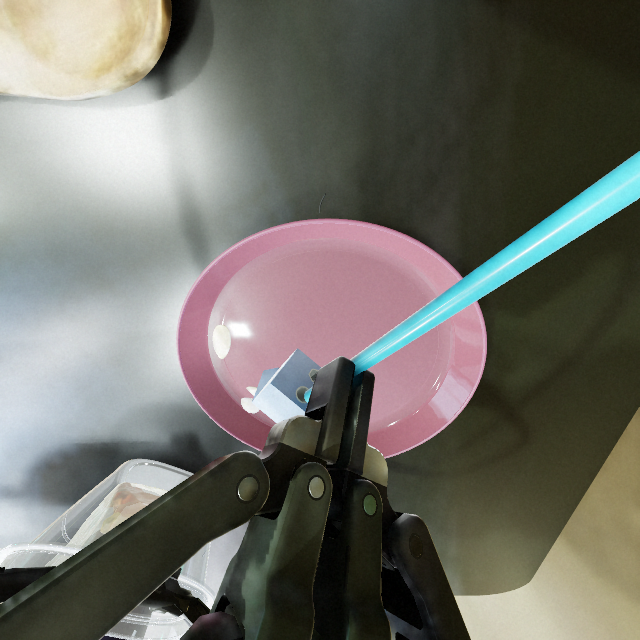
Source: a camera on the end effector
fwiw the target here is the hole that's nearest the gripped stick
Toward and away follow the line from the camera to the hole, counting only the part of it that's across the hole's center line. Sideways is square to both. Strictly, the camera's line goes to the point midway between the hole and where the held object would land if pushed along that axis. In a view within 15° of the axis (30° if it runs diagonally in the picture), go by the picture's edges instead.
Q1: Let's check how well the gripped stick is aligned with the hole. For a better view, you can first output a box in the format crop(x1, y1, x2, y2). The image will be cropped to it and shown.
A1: crop(240, 340, 340, 440)
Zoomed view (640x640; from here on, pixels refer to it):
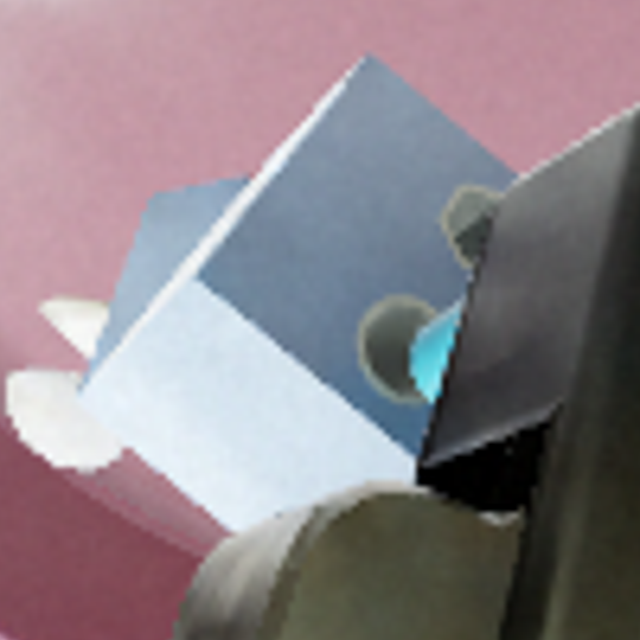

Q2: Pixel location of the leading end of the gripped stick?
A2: (443, 368)

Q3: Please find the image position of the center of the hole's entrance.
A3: (407, 349)

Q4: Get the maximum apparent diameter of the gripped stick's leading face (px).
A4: 90

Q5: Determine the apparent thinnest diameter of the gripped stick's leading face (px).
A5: 71

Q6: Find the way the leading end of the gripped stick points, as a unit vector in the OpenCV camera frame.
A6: [-0.53, 0.55, 0.65]

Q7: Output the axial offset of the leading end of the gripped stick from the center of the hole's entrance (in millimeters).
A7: 4

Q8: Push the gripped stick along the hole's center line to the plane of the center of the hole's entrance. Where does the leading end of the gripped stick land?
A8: (423, 382)

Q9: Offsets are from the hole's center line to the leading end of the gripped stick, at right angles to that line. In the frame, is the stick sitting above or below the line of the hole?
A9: Below

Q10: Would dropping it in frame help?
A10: No

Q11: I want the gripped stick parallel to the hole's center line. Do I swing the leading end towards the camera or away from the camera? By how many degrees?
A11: Unclear from this view: probably between 13 degrees towards and 21 degrees away. I'd look again from closer, or from another side.
